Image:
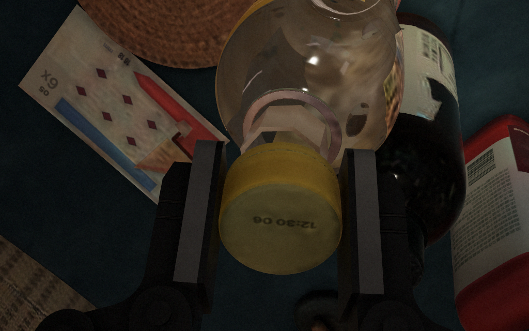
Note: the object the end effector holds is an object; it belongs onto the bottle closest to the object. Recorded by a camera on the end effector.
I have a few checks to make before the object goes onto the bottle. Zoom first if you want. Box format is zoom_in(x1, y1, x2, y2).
zoom_in(200, 60, 410, 270)
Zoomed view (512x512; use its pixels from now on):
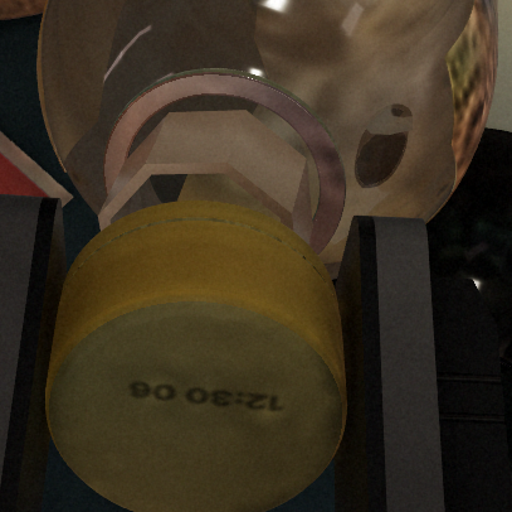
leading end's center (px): (198, 315)
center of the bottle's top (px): (198, 250)
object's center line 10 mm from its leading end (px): (196, 374)
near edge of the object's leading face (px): (237, 202)
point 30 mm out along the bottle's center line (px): (142, 409)
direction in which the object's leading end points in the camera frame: [0.05, -0.57, 0.82]
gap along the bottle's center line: 15 mm
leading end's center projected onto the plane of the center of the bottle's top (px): (223, 240)
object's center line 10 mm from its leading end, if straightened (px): (180, 371)
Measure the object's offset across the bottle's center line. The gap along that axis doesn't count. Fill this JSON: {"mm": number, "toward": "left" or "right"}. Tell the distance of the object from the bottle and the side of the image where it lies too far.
{"mm": 2, "toward": "right"}
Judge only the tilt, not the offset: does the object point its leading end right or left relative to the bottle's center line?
left
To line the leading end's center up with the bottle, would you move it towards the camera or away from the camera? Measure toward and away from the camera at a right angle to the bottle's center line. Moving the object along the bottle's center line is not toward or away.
away
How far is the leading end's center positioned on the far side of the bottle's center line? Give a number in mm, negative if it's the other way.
-3
